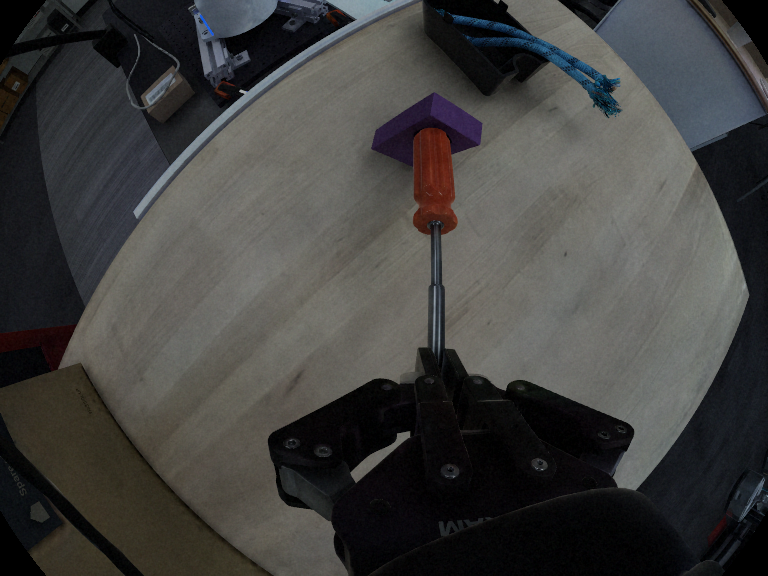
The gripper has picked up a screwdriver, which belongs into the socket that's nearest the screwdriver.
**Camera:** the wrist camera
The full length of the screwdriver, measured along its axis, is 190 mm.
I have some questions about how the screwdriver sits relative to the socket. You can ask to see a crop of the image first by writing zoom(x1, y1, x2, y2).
zoom(310, 100, 500, 290)
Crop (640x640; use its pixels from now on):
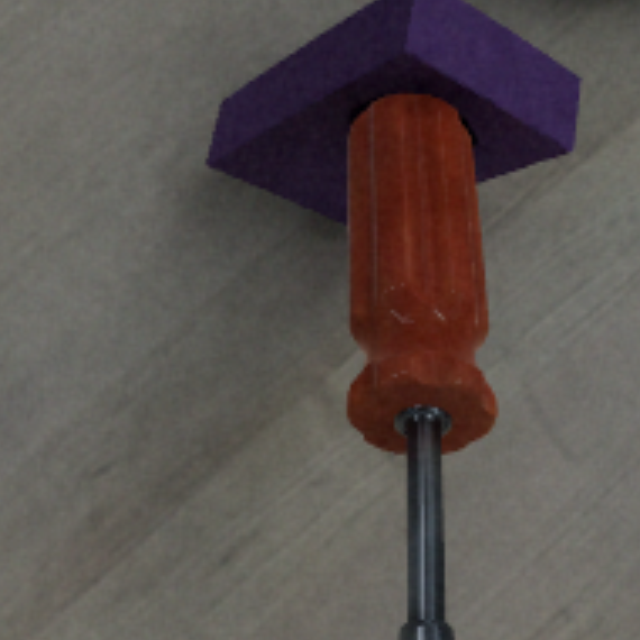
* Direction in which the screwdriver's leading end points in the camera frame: [0.05, -0.94, 0.34]
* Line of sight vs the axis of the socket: 61°
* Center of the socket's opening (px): (412, 129)
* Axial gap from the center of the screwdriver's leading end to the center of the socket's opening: 0.0042 m
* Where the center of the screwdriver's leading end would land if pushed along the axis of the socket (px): (411, 114)

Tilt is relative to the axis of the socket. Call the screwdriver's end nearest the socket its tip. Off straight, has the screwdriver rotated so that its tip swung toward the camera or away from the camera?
Away from the camera

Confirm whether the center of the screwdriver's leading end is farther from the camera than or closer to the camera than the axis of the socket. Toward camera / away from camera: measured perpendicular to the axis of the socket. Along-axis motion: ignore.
Closer

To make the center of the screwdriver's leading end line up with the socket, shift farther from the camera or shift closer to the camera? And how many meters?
0.0078 m farther
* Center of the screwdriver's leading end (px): (409, 128)

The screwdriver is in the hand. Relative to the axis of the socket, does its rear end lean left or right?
Right
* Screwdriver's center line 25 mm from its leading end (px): (413, 200)
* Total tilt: 21°
